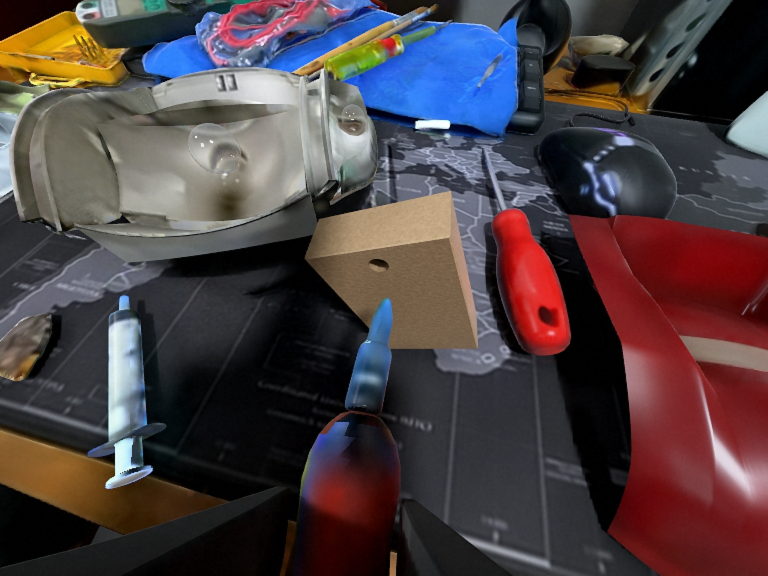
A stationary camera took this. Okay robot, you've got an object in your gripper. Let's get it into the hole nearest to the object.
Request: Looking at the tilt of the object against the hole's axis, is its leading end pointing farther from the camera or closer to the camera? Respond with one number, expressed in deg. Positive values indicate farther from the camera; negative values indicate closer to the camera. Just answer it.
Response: 0

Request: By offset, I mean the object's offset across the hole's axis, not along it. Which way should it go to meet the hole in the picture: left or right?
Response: Left

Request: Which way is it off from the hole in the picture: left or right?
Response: Right

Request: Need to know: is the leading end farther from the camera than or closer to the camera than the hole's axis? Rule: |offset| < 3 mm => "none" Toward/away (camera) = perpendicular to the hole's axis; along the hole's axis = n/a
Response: none

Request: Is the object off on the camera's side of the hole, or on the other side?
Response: the camera's side

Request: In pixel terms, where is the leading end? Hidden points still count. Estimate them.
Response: (386, 298)

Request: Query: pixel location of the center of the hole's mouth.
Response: (378, 265)

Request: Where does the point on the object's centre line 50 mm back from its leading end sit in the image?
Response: (347, 539)

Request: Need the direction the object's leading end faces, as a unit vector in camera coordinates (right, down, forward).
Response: [0.15, -0.84, 0.53]

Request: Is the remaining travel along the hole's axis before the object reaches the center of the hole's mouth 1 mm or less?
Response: no

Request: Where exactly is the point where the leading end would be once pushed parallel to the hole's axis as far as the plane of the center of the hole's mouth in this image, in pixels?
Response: (392, 264)
